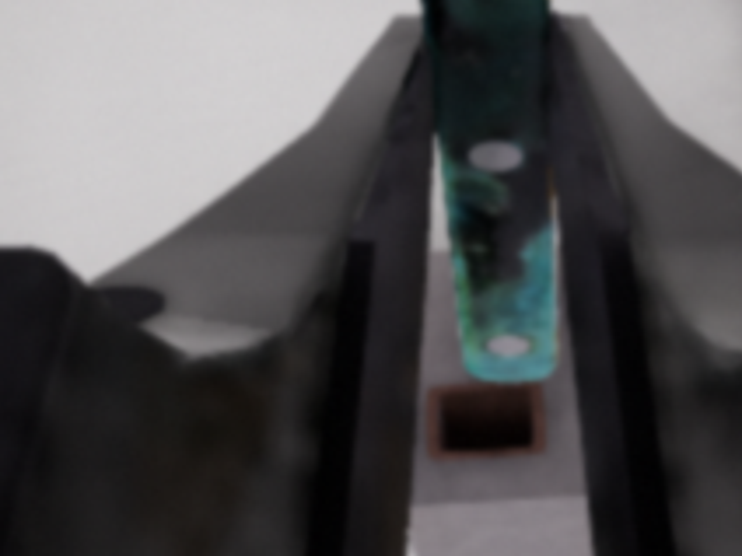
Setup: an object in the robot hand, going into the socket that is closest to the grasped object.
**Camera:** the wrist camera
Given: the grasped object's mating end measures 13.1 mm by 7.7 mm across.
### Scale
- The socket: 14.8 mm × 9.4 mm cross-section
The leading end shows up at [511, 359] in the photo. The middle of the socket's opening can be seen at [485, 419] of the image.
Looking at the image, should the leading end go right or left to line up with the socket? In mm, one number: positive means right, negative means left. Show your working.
Leading end at [511, 359], socket at [485, 419]
Gap along the axis ≈ 24.0 mm
Pushed straight in, it lands at [516, 429]
Its miss has a component of 29.9 px right
Scale that way ≈ 6.47 px/mm
Offset = 29.9 / 6.47 = 4.6 mm
Answer: -4.6
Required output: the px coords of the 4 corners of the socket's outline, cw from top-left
[437, 392], [531, 386], [535, 447], [438, 453]
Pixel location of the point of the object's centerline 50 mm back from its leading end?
[499, 170]
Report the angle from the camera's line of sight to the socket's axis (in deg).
23°
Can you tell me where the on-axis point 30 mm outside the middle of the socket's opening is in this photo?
[475, 330]
